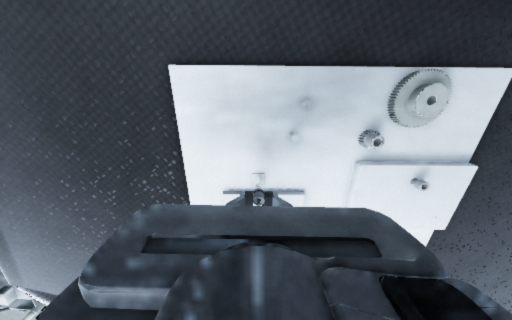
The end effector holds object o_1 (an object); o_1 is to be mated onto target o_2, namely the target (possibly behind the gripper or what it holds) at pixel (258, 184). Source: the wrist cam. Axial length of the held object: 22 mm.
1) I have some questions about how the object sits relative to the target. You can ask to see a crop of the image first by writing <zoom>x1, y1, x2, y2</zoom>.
<zoom>200, 130, 300, 230</zoom>
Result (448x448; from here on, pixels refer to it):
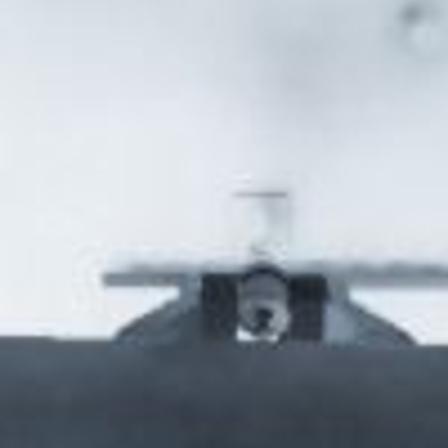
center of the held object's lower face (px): (263, 283)
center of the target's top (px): (261, 246)
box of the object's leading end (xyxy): [235, 260, 291, 305]
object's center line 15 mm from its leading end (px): (263, 319)
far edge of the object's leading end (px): (264, 305)
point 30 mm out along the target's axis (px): (262, 305)
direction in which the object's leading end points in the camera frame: [0.02, -0.43, 0.90]
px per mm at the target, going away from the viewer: 3.0
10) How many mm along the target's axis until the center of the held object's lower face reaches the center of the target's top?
Hard to tell from this far: about 0 to 23 mm. A closer look would help.
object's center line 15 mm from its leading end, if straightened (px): (264, 316)
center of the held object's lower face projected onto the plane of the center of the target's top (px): (262, 246)
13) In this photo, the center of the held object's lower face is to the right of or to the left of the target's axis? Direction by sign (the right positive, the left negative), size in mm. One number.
0.3
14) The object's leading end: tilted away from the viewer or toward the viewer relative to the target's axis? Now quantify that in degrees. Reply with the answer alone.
4° toward
